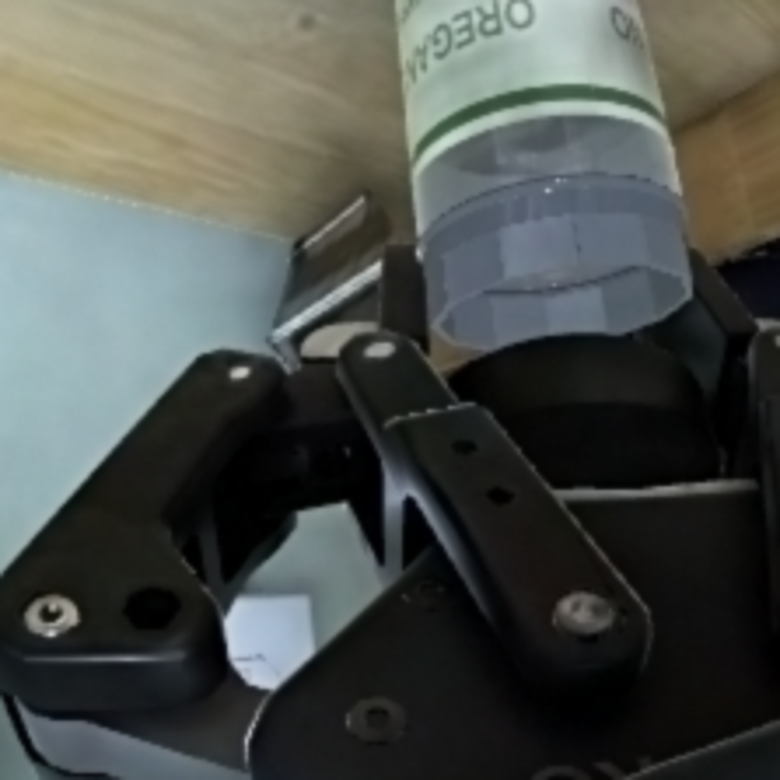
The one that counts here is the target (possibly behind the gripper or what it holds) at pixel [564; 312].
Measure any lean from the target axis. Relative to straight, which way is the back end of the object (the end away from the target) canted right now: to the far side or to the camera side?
Camera side
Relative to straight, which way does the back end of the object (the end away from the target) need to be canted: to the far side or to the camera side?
Far side
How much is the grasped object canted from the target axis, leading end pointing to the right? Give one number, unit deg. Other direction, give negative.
-2
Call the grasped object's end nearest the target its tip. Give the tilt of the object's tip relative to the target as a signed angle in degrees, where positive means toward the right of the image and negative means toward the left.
-2°
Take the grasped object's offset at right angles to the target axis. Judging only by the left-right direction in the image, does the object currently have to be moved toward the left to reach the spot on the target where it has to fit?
No
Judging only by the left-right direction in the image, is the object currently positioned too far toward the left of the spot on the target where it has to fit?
Yes
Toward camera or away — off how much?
9 mm away from the camera.
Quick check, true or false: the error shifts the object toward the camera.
False
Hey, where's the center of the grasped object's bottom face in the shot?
(560, 436)
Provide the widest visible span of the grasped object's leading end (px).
297 px
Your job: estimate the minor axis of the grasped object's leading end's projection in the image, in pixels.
180 px
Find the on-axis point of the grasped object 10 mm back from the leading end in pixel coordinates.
(568, 483)
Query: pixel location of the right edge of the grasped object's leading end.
(705, 408)
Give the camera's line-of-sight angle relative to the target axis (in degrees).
73°
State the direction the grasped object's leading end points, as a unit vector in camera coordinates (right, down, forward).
[-0.02, -0.62, 0.78]
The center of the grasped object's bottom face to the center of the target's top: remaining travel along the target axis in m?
0.019 m
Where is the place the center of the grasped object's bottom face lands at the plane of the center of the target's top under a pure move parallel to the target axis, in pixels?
(545, 330)
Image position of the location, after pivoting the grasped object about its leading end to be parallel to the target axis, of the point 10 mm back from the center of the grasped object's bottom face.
(568, 493)
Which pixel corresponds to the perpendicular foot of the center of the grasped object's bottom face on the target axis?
(580, 423)
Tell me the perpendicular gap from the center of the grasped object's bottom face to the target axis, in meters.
0.009 m
